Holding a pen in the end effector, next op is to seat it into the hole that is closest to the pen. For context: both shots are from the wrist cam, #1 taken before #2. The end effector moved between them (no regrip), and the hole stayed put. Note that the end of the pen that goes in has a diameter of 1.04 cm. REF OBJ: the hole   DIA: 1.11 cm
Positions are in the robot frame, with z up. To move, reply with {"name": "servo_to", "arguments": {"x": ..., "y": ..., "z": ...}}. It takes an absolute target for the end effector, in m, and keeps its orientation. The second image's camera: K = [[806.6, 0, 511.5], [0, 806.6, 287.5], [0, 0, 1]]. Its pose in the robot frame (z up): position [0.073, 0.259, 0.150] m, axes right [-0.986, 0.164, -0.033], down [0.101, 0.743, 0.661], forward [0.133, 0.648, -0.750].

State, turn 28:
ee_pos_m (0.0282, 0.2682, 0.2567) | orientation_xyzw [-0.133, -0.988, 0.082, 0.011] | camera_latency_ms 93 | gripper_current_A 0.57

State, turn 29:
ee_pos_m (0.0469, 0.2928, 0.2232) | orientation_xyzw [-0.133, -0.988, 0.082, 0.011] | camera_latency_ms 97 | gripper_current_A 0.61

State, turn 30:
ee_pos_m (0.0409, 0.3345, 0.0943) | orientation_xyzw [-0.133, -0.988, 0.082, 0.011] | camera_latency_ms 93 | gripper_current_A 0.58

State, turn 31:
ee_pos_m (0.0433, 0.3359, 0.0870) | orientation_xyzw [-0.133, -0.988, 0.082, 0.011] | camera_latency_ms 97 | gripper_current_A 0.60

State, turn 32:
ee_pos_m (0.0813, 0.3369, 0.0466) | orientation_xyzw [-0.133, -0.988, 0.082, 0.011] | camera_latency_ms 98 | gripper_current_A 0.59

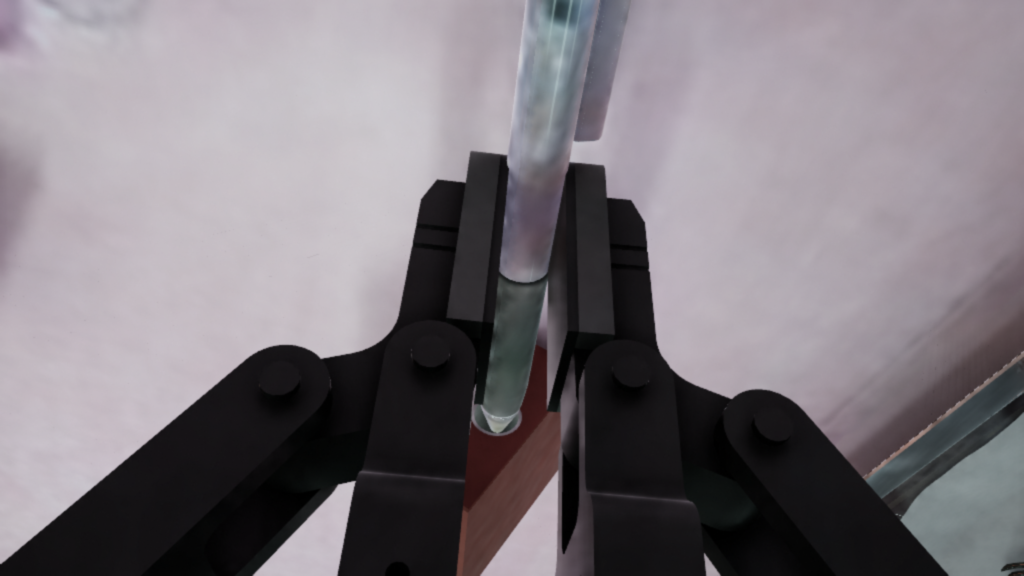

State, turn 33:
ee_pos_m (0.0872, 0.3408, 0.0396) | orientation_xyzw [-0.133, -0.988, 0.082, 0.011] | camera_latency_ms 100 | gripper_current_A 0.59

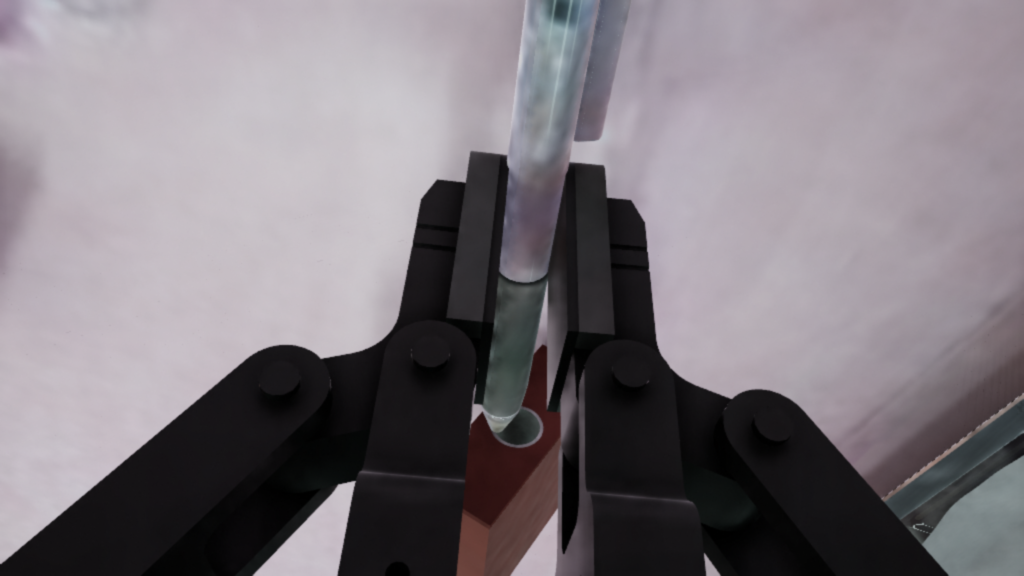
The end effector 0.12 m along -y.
{"name": "servo_to", "arguments": {"x": 0.0872, "y": 0.2208, "z": 0.0396}}

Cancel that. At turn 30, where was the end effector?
(0.0409, 0.3345, 0.0943)

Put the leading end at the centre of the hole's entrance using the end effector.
{"name": "servo_to", "arguments": {"x": 0.0834, "y": 0.3453, "z": 0.0358}}
